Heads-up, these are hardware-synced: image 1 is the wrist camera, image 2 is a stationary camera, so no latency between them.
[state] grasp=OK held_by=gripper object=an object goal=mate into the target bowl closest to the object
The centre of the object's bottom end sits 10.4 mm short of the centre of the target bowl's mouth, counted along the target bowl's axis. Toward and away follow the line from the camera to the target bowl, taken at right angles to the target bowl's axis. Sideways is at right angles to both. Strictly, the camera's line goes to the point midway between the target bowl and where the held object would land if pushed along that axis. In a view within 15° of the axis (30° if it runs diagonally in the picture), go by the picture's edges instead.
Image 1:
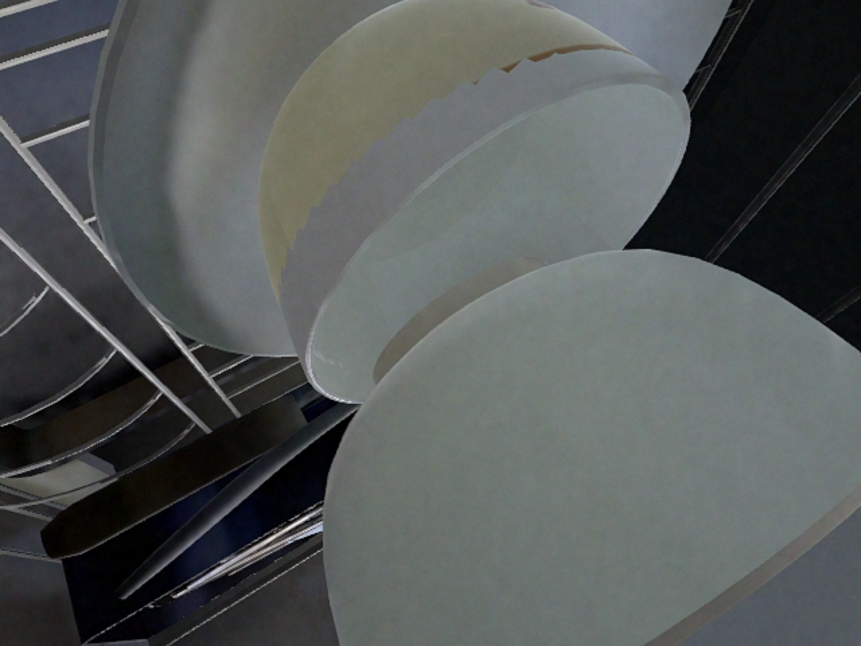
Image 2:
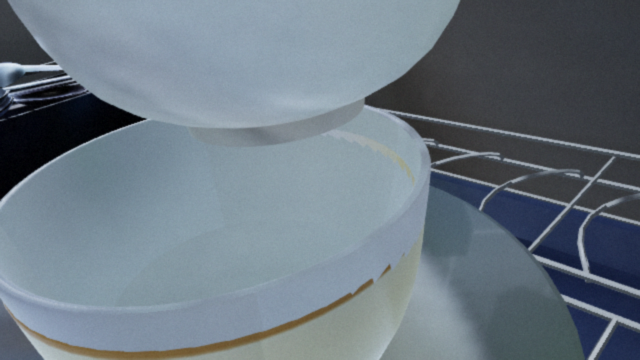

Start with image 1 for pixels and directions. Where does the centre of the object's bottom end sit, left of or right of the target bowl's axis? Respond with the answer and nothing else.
Left
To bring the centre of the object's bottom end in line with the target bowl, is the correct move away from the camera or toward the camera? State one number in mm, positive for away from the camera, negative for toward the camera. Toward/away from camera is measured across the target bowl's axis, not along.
12.4
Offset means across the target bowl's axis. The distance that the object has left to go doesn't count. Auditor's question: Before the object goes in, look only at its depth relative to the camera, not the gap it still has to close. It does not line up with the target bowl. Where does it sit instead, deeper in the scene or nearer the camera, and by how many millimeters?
Nearer the camera, 12.4 mm
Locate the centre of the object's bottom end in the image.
x=463, y=328
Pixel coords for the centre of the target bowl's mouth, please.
x=504, y=271
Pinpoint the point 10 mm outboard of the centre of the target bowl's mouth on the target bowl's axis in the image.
x=527, y=300
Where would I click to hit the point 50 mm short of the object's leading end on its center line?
x=596, y=518
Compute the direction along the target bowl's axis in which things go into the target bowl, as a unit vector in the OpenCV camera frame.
[-0.53, -0.77, 0.37]
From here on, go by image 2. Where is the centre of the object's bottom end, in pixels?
x=276, y=111
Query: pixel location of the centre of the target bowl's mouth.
x=215, y=169
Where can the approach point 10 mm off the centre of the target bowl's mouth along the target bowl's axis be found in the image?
x=207, y=134
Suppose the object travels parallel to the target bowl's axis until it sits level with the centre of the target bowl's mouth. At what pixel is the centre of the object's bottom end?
x=282, y=145
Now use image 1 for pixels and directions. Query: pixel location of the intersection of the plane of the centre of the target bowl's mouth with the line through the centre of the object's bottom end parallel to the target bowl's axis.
x=440, y=296
